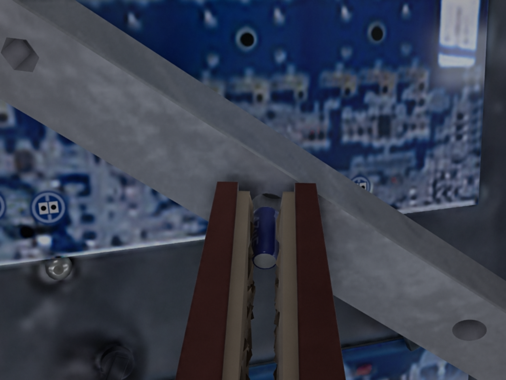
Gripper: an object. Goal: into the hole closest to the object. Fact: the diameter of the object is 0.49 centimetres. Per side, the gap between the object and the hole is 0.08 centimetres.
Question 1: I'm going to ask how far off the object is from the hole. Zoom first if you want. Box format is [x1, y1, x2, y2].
[220, 160, 340, 280]
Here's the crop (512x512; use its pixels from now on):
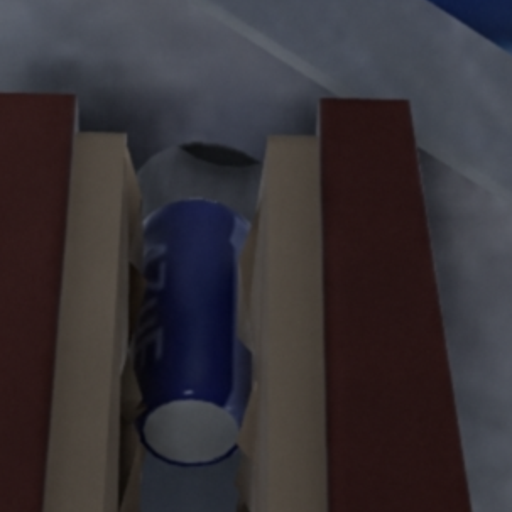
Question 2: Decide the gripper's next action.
Tilt the object's rear end 8° left and 3° closer to the camera, pivoting on its leading end. Then guide it straight in.
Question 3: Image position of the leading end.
(196, 233)
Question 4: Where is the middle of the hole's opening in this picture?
(208, 203)
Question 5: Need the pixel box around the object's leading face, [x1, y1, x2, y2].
[136, 190, 255, 274]
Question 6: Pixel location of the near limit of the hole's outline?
(221, 144)
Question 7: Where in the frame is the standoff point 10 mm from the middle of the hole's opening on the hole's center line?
(173, 366)
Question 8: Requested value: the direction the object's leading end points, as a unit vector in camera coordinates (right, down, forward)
[0.04, -0.67, 0.74]
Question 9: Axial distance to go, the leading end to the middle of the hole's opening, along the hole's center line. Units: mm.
1.9 mm
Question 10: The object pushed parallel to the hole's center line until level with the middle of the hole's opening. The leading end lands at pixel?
(202, 204)
